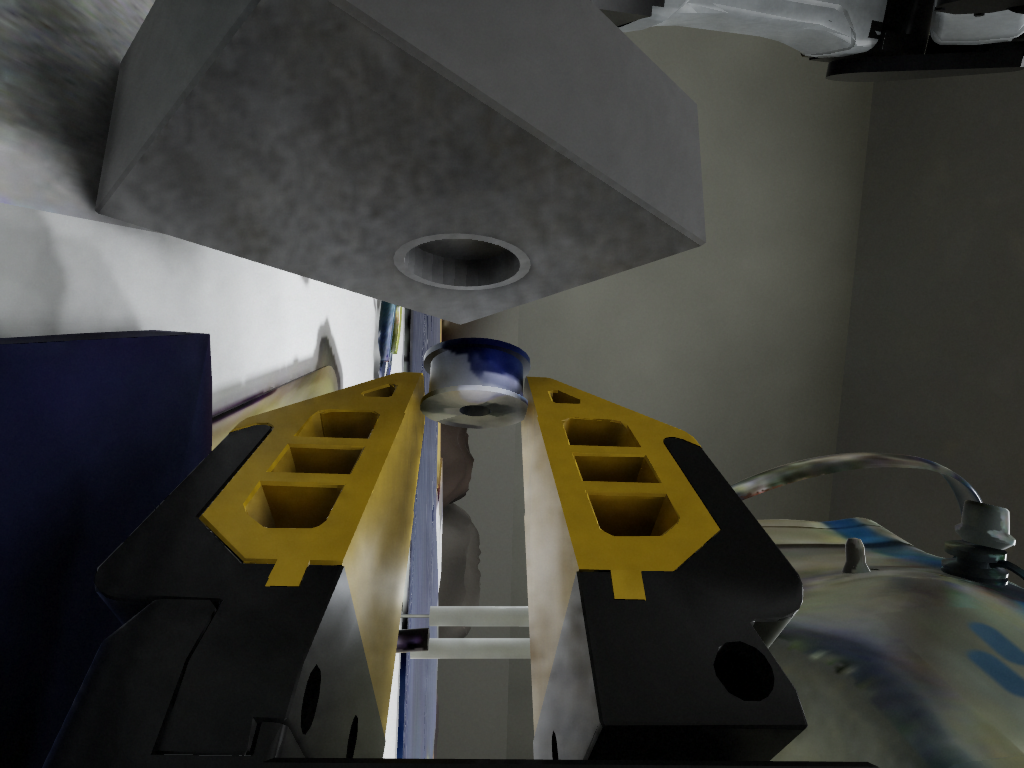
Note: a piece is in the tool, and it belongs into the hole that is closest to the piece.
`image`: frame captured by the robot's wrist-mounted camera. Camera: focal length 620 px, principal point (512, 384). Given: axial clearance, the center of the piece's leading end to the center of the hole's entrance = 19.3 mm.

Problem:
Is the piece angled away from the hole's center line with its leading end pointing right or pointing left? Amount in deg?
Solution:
1° right
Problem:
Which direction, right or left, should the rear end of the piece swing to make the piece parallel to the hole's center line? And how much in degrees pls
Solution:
1° right
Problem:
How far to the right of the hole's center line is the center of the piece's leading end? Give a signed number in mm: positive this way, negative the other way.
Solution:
+3.5
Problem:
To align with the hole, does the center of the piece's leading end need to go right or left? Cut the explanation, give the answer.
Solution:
left
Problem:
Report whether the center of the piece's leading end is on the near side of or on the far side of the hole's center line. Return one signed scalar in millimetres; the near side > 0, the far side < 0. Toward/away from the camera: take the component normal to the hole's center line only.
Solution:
-4.7
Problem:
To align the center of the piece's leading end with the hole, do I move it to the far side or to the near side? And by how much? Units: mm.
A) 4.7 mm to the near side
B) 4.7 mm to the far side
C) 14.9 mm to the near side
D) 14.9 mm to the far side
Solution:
A
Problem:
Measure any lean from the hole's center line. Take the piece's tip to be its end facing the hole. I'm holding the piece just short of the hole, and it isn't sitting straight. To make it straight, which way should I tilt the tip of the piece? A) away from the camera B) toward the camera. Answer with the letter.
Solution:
B
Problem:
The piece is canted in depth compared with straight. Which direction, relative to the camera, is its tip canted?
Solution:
Away from the camera
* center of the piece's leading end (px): (477, 361)
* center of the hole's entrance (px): (462, 264)
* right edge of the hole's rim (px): (520, 267)
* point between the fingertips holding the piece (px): (473, 394)
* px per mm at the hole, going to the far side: 2.0
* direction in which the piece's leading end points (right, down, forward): [0.01, -0.92, 0.39]
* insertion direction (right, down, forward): [0.01, -0.97, 0.22]
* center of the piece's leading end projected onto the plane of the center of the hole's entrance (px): (479, 274)
